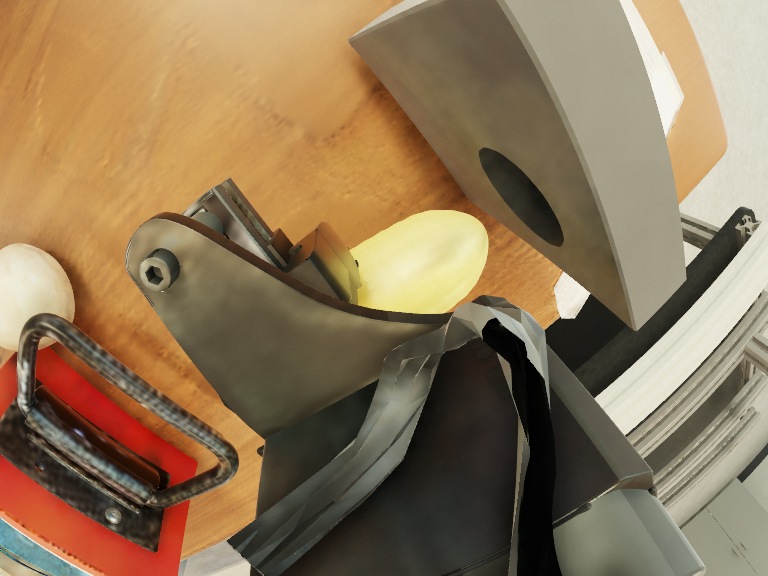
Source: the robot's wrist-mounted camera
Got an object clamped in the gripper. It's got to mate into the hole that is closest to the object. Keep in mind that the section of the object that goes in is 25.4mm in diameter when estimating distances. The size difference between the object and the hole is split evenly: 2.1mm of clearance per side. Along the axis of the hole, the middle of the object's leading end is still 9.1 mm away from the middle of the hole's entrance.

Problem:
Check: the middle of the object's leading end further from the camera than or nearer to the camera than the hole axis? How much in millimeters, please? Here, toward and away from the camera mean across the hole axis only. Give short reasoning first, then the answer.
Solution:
Leading end at [483, 225], hole at [520, 197]
Gap along the axis ≈ 9.1 mm
Pushed straight in, it lands at [507, 205]
Its miss has a component of 14.4 px further from the camera
Scale that way ≈ 0.96 px/mm
Offset = 14.4 / 0.96 = 15.0 mm
Answer: Further, 15.0 mm
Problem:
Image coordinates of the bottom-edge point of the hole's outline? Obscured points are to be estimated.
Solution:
[559, 246]
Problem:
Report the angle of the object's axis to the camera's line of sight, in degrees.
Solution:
84 degrees
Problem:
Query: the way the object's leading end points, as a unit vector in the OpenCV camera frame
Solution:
[0.81, -0.55, -0.20]
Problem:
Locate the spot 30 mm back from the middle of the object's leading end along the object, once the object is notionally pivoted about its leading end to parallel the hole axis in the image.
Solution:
[399, 296]
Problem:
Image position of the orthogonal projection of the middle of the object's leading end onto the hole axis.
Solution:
[492, 221]
